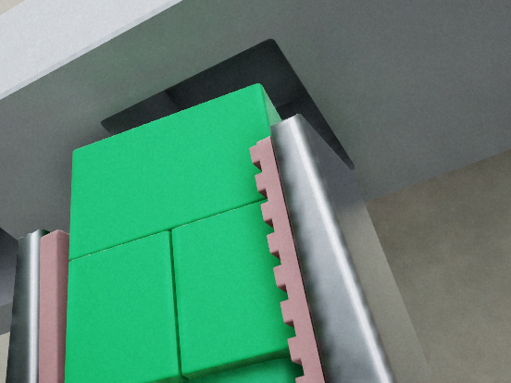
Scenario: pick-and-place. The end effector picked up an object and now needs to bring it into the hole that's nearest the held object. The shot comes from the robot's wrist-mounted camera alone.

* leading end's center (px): (204, 169)
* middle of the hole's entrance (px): (232, 146)
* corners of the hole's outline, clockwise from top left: (98, 122), (272, 36), (356, 168), (202, 228)
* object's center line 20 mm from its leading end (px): (217, 277)
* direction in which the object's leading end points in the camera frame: [-0.11, -0.81, 0.58]
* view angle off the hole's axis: 44 deg
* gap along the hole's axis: 0.49 cm
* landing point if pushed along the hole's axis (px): (205, 149)
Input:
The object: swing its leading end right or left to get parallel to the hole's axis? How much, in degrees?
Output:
6 deg right
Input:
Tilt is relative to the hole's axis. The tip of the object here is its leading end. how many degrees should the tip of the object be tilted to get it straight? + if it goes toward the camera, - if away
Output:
-10°
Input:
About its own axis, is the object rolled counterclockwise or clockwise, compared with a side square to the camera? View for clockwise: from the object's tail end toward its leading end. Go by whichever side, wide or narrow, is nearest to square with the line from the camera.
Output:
counterclockwise
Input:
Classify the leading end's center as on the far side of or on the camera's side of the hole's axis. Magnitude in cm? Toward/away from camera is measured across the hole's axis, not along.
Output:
0.07 cm to the far side
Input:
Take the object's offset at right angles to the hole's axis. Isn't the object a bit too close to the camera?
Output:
No
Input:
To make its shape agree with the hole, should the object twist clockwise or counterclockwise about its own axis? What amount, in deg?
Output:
7 deg counterclockwise
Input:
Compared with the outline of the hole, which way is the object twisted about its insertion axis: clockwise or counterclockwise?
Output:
It's twisted clockwise.
